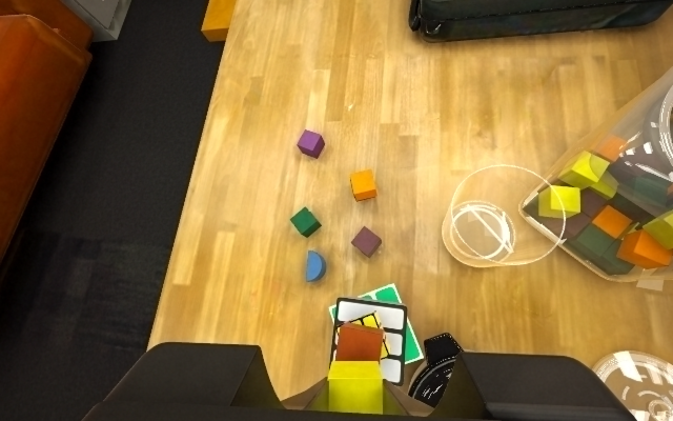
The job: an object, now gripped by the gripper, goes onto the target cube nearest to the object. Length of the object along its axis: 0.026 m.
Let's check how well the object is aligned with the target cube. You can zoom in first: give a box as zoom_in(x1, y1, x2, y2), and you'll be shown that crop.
zoom_in(300, 241, 480, 421)
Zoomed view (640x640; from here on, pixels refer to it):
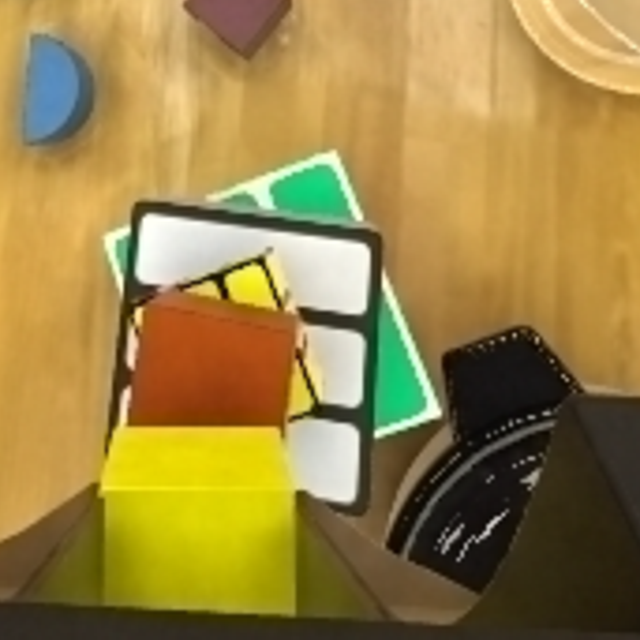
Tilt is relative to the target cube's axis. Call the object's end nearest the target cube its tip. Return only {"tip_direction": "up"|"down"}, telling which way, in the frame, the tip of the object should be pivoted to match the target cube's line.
{"tip_direction": "down"}
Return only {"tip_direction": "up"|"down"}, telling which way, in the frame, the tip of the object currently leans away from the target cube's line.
{"tip_direction": "up"}
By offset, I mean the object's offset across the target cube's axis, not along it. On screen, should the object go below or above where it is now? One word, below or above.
above
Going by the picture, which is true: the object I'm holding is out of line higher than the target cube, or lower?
lower
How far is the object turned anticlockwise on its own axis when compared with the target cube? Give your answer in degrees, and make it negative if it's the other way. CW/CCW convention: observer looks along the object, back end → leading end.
10.0
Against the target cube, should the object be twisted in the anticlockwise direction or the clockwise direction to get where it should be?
clockwise
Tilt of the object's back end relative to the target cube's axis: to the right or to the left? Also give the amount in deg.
7.6° right
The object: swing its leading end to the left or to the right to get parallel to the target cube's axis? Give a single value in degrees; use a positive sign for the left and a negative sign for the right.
-7.6
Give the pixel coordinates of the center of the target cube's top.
x=206, y=400
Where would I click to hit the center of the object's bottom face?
x=199, y=516
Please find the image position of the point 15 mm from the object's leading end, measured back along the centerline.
x=199, y=561
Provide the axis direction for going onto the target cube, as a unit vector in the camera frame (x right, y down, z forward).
[0.20, 0.27, 0.94]
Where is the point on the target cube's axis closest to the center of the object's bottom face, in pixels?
x=200, y=410
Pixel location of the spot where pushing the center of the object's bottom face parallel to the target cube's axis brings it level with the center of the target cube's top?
x=205, y=501
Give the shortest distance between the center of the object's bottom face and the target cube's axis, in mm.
14.7
